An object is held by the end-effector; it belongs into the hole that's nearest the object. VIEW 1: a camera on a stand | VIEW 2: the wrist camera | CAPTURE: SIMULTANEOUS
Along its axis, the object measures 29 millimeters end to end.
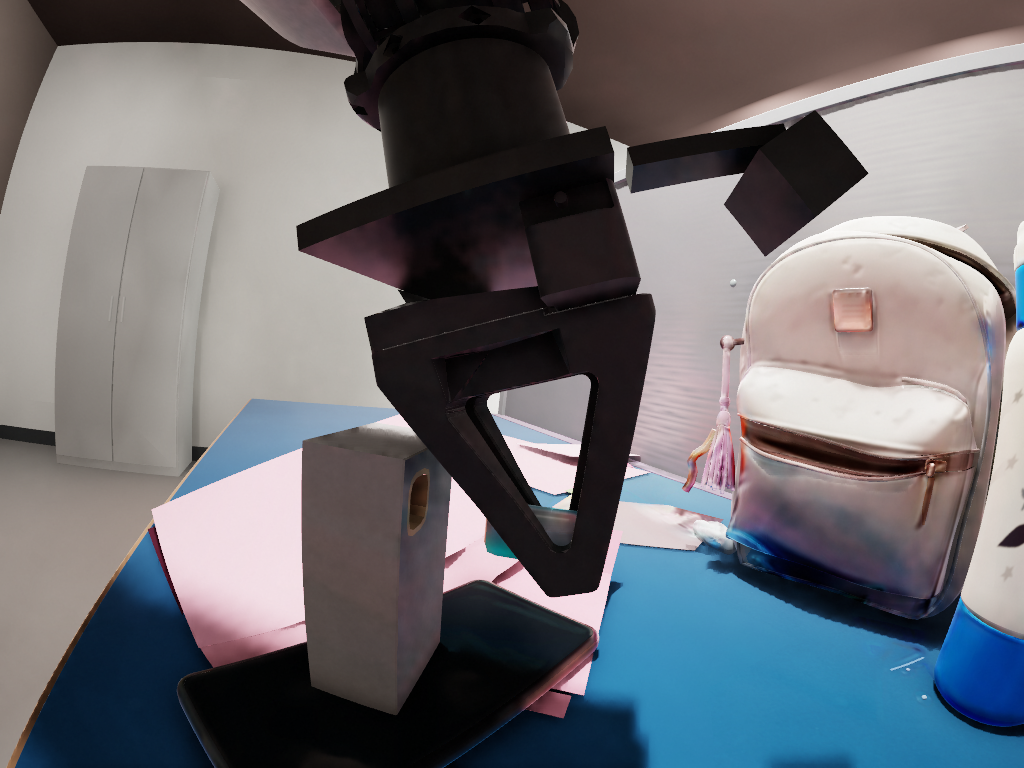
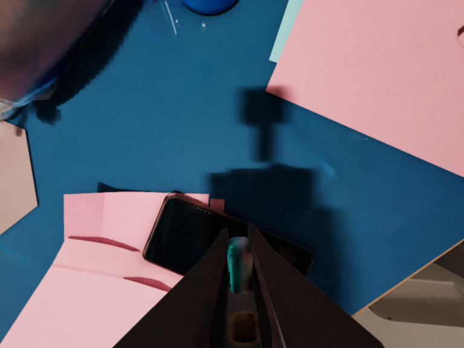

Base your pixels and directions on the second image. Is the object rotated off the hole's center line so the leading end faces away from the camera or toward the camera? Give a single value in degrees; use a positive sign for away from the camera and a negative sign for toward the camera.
1.0
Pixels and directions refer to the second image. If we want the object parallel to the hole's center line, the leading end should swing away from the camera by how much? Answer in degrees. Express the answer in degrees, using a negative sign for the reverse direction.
-1.0
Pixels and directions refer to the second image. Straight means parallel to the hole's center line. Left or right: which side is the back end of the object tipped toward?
Right
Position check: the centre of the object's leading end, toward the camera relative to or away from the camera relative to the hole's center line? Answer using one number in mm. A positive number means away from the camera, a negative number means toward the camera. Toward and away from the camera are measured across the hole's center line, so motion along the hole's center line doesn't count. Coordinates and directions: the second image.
3.7
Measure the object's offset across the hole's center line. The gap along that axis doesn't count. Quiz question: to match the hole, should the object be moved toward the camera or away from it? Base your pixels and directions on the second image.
Toward it
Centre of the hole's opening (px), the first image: (418, 501)
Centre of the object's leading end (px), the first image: (487, 525)
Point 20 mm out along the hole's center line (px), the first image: (483, 512)
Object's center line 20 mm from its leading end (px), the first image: (555, 536)
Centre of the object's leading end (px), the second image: (241, 286)
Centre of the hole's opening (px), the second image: (244, 326)
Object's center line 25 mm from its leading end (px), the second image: (240, 246)
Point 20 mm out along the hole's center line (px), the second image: (241, 294)
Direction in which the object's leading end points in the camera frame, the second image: [0.04, 0.99, 0.10]
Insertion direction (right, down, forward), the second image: [0.09, 0.99, 0.09]
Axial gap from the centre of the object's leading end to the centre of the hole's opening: 21.7 mm
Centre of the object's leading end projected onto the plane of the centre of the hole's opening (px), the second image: (244, 320)
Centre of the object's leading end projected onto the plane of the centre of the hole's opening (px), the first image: (417, 513)
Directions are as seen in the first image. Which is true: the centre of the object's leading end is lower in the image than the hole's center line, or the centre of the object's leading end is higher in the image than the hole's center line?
Lower
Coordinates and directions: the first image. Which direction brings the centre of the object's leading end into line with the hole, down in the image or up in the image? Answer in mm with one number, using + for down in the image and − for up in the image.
-3.6
